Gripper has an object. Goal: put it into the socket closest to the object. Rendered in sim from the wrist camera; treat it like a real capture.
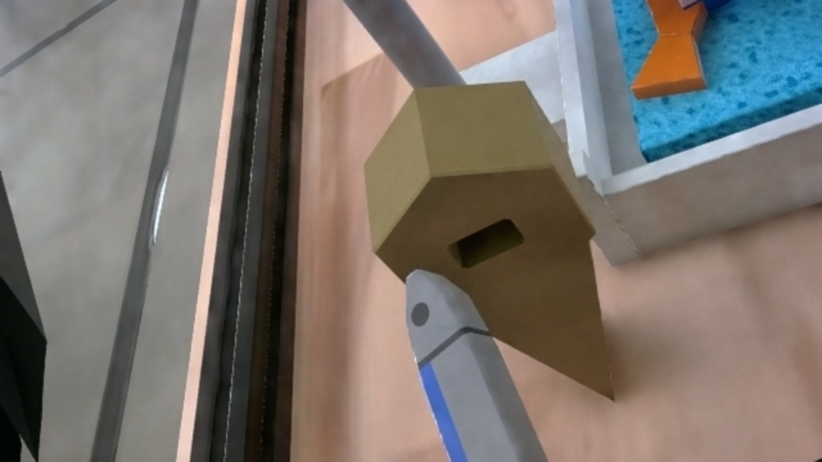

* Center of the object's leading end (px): [423, 275]
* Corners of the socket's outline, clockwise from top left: [444, 247], [508, 216], [527, 241], [464, 270]
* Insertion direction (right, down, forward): [-0.11, -0.72, 0.69]
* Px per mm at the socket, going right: 5.6
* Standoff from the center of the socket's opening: 7.9 mm
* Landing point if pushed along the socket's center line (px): [418, 242]
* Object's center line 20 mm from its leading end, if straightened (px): [438, 374]

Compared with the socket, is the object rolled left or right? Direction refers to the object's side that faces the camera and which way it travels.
Left

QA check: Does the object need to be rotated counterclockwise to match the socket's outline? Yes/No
No

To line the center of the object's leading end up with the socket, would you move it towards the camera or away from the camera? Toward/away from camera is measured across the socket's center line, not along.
Away

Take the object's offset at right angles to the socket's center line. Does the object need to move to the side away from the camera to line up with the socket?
Yes

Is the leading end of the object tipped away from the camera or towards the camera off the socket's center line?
Towards

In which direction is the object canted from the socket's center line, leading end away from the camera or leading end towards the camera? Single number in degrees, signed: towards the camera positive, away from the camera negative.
8.7

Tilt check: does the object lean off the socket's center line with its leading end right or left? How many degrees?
10.8° left

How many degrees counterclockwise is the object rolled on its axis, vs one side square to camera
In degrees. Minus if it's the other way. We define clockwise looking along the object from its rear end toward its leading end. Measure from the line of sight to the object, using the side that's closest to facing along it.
34.2

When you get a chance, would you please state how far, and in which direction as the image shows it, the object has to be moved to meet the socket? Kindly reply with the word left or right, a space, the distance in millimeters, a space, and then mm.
right 11.6 mm

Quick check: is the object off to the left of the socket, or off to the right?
It's off to the left.
